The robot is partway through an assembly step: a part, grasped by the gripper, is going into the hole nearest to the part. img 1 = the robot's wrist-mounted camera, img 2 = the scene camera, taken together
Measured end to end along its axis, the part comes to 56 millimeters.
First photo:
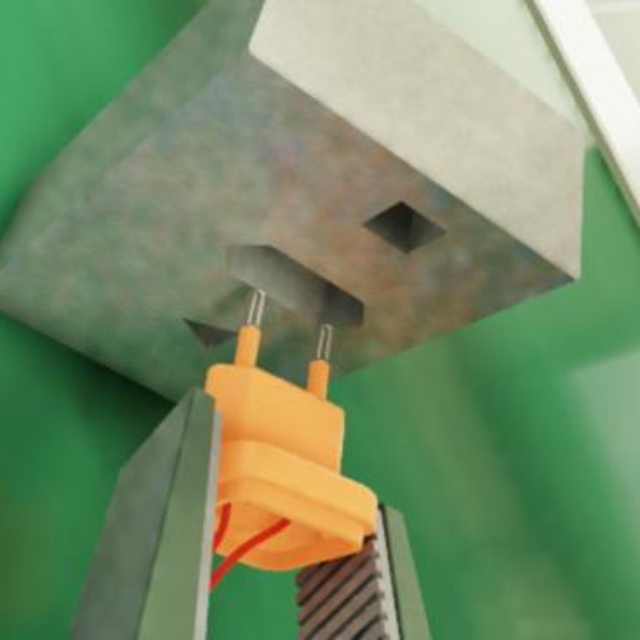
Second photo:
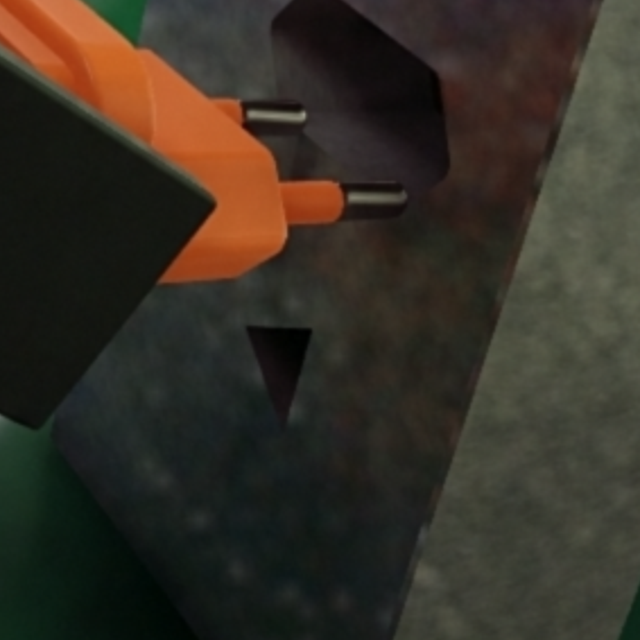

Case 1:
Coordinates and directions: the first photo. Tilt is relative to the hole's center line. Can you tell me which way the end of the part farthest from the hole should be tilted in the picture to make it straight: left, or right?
Left

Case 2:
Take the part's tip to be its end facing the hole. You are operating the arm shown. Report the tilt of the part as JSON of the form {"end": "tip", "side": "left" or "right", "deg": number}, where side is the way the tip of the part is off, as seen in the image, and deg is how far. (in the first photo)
{"end": "tip", "side": "left", "deg": 5.3}

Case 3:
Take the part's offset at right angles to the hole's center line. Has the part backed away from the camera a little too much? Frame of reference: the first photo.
Yes

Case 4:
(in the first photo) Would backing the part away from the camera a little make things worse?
Yes

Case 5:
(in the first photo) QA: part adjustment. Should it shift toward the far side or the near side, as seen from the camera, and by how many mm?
Near side, 6.6 mm
